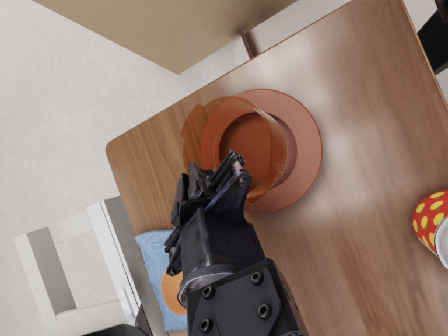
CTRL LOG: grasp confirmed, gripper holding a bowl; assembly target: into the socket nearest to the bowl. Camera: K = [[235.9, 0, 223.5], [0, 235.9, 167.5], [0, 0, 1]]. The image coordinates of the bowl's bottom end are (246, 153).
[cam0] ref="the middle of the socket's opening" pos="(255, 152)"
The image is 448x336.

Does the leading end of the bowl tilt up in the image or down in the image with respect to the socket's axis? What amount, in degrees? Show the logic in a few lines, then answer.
Leading end at (246, 153)
30 mm back along its center line: (228, 151)
If it were straight, that would be at (236, 154)
The difference has a component of 3.2 px up in the image
At about 1.23 px/mm, that's 3.2 / 1.23 = 2.6 mm
Its tail end leans asin(2.6 / 30) = 5° that way, so its leading end points down in the image
Answer: down, 5°
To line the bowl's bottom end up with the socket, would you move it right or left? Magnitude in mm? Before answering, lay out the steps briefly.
Leading end at (246, 153), socket at (255, 152)
Gap along the axis ≈ 32.0 mm
Pushed straight in, it lands at (254, 152)
Its miss has a component of 0.5 px left
Scale that way ≈ 0.93 px/mm
Offset = 0.5 / 0.93 = 0.5 mm
Answer: right, 0.5 mm
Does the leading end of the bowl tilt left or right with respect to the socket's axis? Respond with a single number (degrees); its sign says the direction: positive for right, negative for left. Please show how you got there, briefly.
Leading end at (246, 153)
30 mm back along its center line: (228, 151)
If it were straight, that would be at (236, 154)
The difference has a component of 7.6 px left
At about 1.16 px/mm, that's 7.6 / 1.16 = 6.6 mm
Its tail end leans asin(6.6 / 30) = 13° that way, so its leading end points right
Answer: 13
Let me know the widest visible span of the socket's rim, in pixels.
80 px
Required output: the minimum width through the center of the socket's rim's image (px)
78 px
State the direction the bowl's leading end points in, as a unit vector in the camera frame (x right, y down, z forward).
[0.56, 0.01, 0.83]
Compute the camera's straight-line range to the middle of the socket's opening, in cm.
25.0 cm
